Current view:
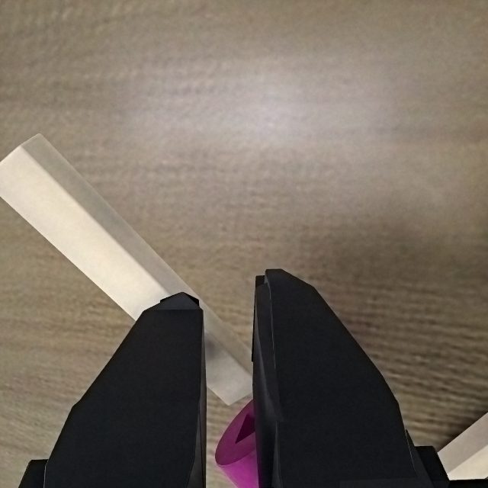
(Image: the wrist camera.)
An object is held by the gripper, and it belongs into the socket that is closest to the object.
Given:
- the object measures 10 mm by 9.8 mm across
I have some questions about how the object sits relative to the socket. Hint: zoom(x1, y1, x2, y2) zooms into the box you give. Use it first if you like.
zoom(170, 298, 360, 488)
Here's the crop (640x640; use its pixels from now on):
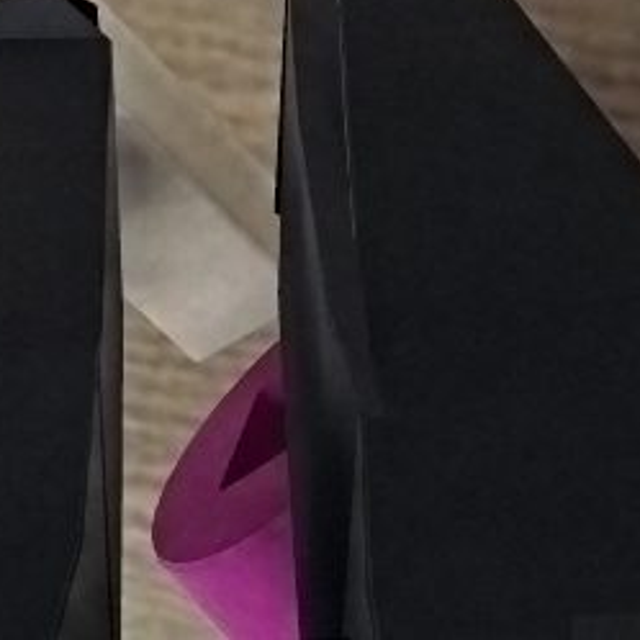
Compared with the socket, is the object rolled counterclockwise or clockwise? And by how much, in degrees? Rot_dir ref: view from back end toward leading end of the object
Counterclockwise, 6 degrees
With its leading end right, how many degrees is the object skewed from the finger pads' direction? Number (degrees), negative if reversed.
37
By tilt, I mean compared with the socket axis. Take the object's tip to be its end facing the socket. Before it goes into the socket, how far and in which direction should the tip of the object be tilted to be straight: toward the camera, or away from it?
21° toward the camera
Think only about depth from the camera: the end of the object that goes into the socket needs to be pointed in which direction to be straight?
Toward the camera
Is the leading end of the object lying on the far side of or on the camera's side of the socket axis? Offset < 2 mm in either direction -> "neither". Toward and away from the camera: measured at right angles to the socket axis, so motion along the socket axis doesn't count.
neither
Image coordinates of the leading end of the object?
(250, 281)
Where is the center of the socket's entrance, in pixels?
(298, 399)
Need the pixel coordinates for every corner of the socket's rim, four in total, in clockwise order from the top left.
(259, 387), (375, 311), (343, 414), (216, 495)
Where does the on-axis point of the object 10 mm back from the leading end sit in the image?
(163, 196)
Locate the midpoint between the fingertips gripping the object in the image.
(197, 116)
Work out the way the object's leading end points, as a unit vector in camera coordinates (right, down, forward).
[0.59, 0.70, 0.39]
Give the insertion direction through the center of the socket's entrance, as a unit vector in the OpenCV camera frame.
[0.66, 0.75, 0.02]
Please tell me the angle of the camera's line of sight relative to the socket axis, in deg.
72 degrees
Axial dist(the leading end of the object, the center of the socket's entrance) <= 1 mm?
No
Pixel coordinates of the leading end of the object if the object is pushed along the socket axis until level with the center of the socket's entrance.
(327, 369)
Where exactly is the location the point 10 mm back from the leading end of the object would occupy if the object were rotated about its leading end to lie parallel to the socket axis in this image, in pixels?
(157, 176)
